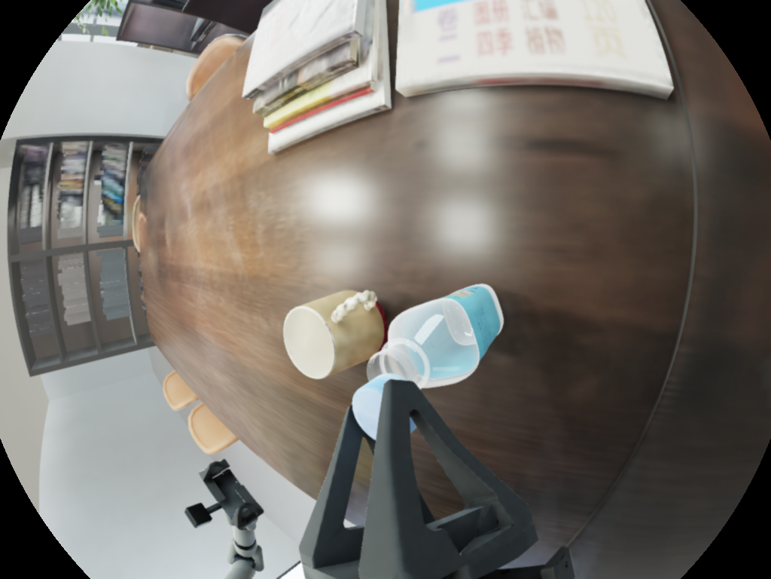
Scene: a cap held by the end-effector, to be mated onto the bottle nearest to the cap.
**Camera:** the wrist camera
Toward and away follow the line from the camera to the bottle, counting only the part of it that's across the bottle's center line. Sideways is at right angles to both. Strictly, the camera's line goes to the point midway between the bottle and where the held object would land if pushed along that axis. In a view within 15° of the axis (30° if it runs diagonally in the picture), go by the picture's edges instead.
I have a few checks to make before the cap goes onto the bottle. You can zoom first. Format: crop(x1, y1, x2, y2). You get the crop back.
crop(330, 320, 480, 470)
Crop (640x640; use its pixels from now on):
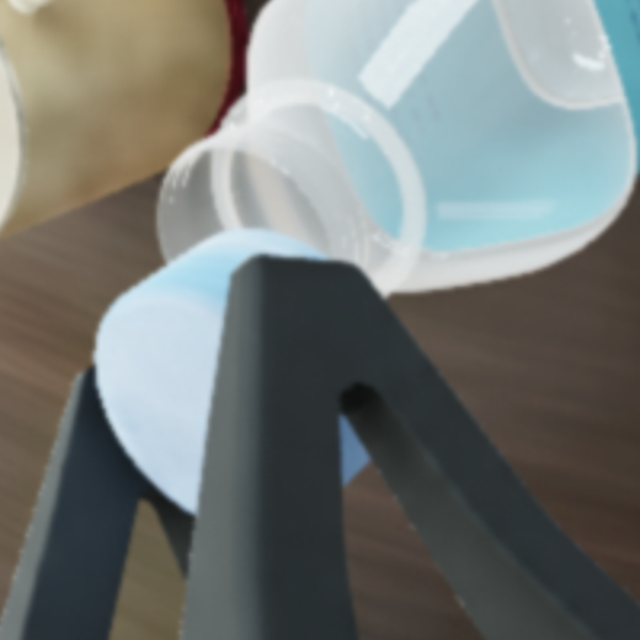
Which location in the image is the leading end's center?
x=285, y=350
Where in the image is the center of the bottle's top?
x=244, y=245
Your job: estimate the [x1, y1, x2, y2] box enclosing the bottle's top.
[155, 140, 342, 345]
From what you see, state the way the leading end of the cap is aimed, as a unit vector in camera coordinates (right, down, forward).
[0.59, -0.18, 0.79]
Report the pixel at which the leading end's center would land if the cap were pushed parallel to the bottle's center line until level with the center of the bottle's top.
x=327, y=315
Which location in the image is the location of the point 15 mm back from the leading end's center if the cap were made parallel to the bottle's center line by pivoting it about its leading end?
x=208, y=414
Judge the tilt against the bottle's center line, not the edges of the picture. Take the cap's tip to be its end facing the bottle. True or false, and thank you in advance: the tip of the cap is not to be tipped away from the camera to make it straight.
False
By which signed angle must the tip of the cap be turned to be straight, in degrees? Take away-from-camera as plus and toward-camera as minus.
+4°
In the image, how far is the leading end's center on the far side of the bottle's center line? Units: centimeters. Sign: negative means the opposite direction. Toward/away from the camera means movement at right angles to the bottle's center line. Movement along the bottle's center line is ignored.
-0.35
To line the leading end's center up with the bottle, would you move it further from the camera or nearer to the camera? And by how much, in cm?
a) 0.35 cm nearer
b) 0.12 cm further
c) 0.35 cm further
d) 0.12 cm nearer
c
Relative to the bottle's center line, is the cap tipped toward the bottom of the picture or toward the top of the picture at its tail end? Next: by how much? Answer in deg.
0 degrees
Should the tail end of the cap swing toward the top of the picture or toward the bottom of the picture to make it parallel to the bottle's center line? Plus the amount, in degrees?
0 degrees
